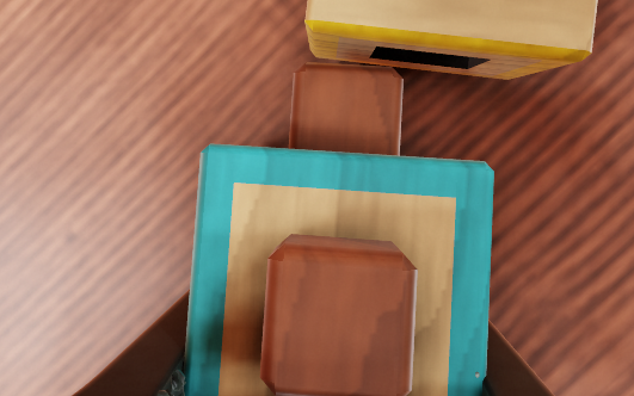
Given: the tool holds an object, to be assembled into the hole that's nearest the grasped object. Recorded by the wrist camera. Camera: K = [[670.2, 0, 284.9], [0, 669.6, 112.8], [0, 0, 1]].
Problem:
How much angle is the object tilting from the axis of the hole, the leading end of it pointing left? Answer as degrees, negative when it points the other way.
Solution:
4

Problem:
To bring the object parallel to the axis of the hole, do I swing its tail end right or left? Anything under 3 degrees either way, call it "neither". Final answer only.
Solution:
Left

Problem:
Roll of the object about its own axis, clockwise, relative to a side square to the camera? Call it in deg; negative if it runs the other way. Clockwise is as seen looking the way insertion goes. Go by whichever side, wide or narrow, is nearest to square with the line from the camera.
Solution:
1

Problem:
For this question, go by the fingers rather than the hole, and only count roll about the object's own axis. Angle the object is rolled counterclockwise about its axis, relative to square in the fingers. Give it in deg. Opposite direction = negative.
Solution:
-1

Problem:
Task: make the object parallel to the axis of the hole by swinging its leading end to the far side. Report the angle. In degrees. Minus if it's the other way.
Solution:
-4

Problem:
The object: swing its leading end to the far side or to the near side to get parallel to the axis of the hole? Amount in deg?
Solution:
Near side, 4 degrees

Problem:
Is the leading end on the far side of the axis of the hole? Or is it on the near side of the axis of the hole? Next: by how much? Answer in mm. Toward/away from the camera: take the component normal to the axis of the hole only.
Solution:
Near side, 2.1 mm

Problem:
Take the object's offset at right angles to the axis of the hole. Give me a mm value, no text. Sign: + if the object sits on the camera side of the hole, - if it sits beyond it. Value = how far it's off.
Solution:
2.1
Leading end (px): (347, 71)
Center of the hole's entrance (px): (425, 58)
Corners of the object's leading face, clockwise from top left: (293, 59), (405, 65), (394, 81), (298, 75)
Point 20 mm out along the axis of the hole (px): (407, 209)
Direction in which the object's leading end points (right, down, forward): [0.07, -0.99, 0.09]
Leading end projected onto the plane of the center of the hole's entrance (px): (350, 49)
